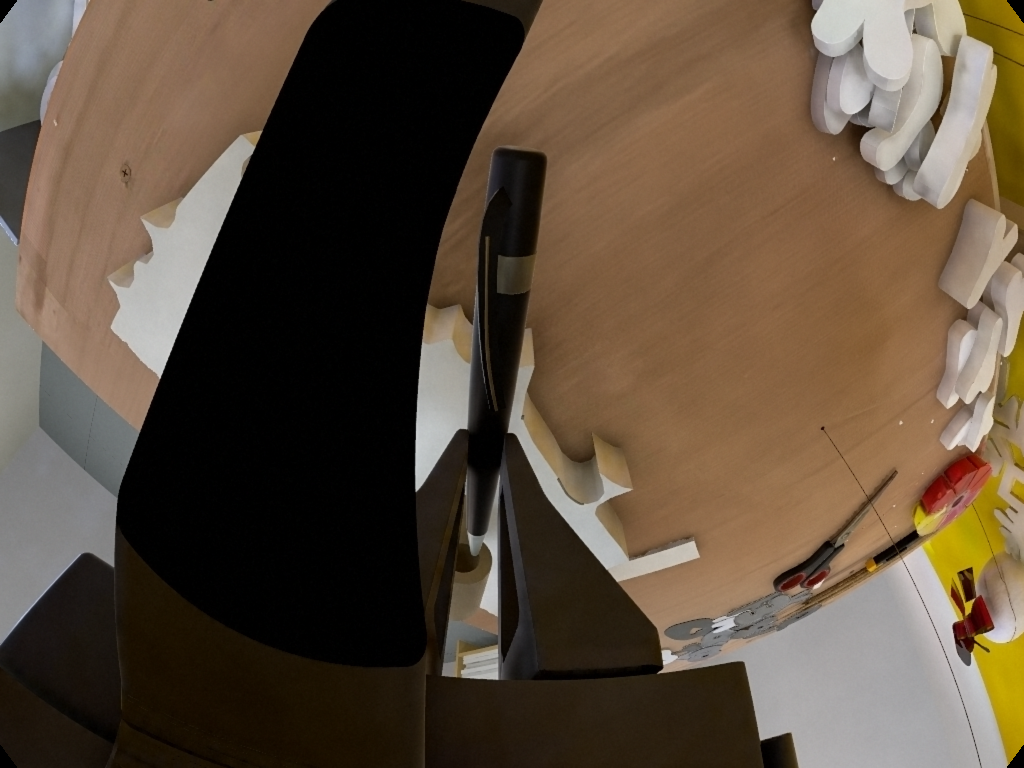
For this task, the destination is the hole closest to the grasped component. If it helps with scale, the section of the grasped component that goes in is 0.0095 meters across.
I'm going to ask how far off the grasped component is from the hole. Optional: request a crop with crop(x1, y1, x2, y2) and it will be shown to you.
crop(420, 510, 520, 610)
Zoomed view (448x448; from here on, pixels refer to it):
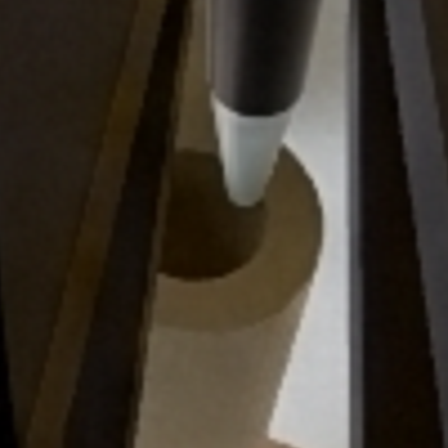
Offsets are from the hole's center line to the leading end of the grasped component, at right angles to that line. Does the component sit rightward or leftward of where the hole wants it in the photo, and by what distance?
Rightward, 4.4 mm
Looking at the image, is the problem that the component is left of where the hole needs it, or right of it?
It's right of it.
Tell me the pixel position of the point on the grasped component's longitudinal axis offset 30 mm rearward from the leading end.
(263, 10)
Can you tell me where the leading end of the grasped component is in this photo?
(244, 197)
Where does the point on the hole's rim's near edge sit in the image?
(177, 279)
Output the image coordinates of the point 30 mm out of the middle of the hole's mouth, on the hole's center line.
(225, 26)
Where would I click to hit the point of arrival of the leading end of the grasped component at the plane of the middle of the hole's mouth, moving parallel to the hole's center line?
(244, 199)
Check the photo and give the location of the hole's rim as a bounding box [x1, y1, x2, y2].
[113, 149, 268, 280]
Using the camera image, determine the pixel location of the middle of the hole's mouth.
(191, 213)
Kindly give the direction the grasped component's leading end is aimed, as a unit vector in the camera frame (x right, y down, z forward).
[-0.11, 0.79, 0.60]
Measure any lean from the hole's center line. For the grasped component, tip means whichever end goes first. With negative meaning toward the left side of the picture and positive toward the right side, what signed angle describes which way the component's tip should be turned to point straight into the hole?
-3°
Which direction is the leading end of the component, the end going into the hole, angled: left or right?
right
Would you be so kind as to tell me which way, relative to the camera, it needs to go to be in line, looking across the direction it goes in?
Toward the camera
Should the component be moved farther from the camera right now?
No
